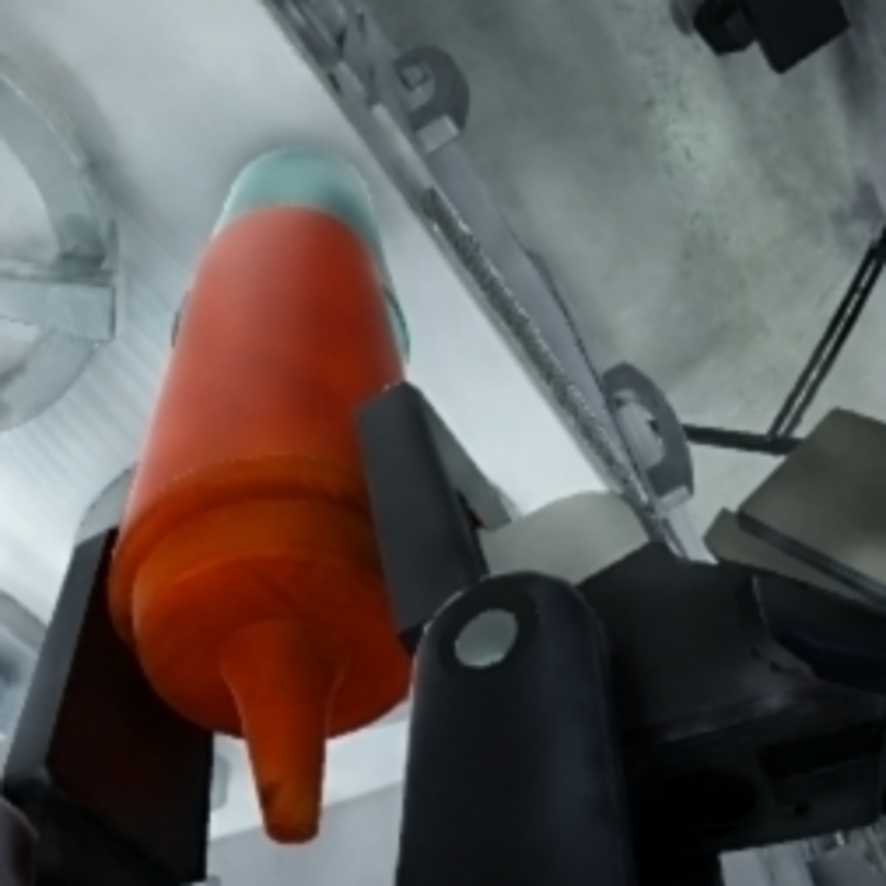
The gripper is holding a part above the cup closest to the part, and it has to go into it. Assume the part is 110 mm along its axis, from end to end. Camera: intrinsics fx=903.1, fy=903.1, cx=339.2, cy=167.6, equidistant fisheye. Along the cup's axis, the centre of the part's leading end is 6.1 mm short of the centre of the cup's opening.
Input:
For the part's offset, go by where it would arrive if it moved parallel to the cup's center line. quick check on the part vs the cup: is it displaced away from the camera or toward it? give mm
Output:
toward the camera, 17.0 mm
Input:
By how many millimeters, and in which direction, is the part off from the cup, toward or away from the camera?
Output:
17.0 mm toward the camera
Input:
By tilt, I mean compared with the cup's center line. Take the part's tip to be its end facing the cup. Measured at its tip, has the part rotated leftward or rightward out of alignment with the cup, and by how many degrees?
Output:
Leftward, 2°
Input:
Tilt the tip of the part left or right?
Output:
Right
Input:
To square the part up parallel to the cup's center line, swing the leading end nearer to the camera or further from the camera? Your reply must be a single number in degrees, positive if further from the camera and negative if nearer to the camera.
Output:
-6
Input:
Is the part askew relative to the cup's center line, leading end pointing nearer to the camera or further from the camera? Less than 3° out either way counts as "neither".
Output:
further
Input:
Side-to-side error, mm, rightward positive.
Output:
-1.4 mm
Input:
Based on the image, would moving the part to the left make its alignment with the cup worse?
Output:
Yes
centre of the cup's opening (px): (289, 353)
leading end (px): (287, 292)
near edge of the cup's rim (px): (298, 250)
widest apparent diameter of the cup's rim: 227 px
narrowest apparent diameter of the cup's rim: 191 px
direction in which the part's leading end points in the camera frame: [-0.05, -0.25, 0.97]
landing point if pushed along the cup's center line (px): (288, 276)
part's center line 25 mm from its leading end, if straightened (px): (280, 367)
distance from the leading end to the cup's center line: 1.71 cm
